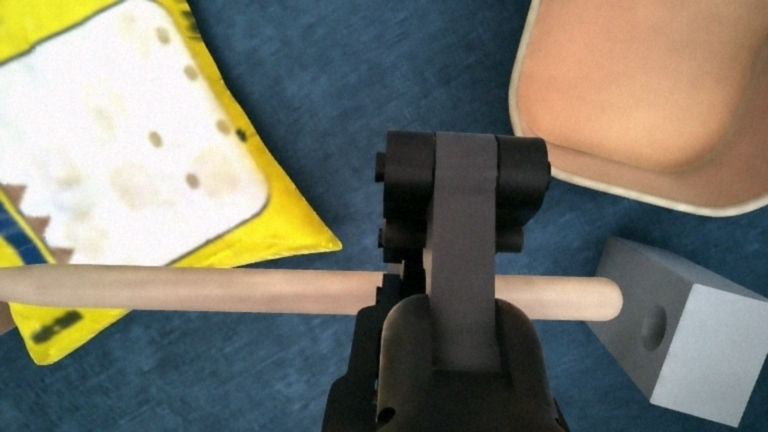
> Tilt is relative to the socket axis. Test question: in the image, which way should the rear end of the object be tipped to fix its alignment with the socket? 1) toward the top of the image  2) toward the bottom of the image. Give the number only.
1
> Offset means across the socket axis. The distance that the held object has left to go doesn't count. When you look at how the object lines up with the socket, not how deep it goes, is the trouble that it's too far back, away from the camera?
No
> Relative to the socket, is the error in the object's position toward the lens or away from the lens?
Toward the lens
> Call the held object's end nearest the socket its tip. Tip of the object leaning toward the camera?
No
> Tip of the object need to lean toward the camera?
Yes
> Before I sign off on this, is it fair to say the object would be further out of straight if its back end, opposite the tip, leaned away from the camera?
No
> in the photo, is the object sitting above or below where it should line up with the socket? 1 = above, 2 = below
1
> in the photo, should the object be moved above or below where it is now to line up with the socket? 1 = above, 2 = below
2
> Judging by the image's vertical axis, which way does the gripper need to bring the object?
Down
